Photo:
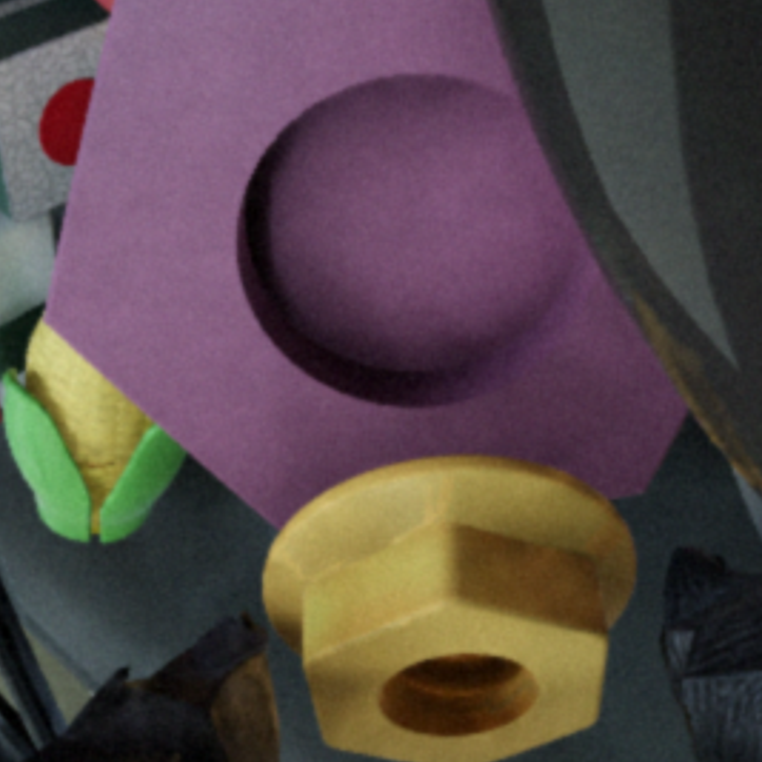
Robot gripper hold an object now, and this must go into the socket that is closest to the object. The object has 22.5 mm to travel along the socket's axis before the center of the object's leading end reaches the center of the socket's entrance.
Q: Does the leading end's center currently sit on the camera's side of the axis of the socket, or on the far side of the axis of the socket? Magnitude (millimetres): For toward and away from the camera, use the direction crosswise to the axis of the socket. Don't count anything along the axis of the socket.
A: 23.3 mm to the far side
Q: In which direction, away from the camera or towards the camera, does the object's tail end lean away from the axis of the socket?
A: Away
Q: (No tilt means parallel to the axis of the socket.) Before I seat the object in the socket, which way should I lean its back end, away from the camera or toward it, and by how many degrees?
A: Toward the camera, by 11 degrees.
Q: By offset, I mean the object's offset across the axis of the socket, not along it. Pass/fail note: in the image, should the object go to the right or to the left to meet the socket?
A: To the left
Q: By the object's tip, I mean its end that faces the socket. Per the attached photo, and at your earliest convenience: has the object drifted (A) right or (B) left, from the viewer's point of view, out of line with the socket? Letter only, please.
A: A
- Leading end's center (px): (450, 580)
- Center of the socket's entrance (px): (418, 251)
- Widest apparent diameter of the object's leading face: 371 px
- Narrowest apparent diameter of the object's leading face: 225 px
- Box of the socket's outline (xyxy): [236, 73, 597, 407]
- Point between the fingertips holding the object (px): (458, 615)
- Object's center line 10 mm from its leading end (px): (457, 669)
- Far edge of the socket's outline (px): (431, 406)
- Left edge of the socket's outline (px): (238, 267)
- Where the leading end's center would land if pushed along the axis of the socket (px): (440, 445)
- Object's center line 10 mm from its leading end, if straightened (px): (455, 655)
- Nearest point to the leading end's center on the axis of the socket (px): (426, 362)
